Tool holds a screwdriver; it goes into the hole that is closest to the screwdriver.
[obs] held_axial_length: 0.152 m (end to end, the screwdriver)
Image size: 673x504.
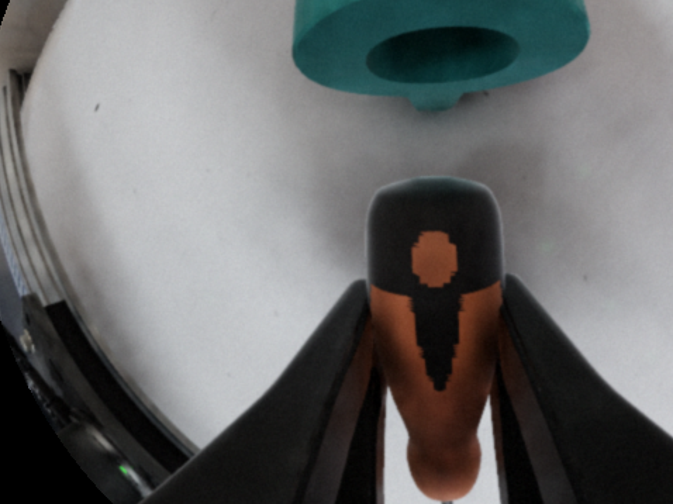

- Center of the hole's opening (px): [442, 61]
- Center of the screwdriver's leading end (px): [432, 177]
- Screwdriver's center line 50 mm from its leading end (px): [441, 410]
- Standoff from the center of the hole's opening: 0.019 m
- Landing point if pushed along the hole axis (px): [424, 67]
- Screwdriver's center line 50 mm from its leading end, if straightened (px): [456, 421]
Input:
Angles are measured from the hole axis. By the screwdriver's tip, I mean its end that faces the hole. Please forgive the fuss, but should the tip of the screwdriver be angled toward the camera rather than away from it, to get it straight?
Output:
No
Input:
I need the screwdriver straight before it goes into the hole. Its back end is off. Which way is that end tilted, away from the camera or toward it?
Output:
Away from the camera.
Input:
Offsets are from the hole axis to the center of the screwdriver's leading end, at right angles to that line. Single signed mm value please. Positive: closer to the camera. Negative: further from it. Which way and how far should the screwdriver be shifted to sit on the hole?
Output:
3
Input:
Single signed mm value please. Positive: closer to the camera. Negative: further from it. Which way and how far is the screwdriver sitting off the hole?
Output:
-3
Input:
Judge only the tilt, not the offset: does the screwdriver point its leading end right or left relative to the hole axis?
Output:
Right
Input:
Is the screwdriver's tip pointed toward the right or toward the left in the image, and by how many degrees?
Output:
Toward the right, 3°
